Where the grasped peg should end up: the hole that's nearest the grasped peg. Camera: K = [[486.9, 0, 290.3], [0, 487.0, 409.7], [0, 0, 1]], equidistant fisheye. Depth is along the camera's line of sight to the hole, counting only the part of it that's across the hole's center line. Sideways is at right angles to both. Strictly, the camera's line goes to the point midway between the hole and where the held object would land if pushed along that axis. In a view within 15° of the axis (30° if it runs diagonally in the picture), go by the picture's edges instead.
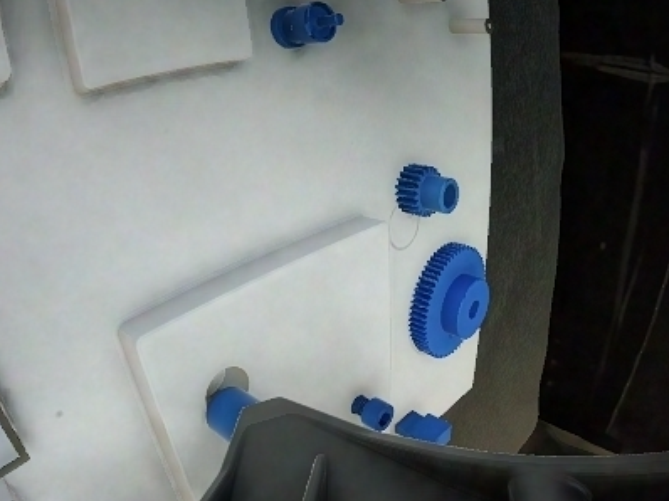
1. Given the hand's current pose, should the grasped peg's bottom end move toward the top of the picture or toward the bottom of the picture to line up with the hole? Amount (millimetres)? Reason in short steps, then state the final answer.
Leading end at (228, 410), hole at (228, 391)
Gap along the axis ≈ 3.7 mm
Pushed straight in, it lands at (221, 405)
Its miss has a component of 15.4 px toward the bottom of the picture
Scale that way ≈ 3.16 px/mm
Offset = 15.4 / 3.16 = 4.9 mm
Answer: 4.9 mm up
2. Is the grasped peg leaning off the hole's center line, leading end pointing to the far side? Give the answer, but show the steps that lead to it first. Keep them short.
Leading end at (228, 410)
10 mm back along its center line: (244, 421)
If it were straight, that would be at (247, 424)
The difference has a component of 4.2 px to the near side
At about 2.24 px/mm, that's 4.2 / 2.24 = 1.9 mm
Its tail end leans asin(1.9 / 10) = 11° that way, so its leading end points to the far side
Answer: yes
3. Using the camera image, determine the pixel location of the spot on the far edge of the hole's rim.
(243, 402)
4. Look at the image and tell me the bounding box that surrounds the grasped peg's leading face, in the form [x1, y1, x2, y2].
[205, 386, 249, 434]
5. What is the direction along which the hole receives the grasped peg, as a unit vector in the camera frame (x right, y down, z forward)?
[-0.67, -0.42, 0.62]
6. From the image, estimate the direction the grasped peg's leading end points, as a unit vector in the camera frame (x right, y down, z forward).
[-0.57, -0.33, 0.75]
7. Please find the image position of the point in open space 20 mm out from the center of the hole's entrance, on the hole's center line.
(268, 419)
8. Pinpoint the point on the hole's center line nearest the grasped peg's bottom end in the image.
(235, 396)
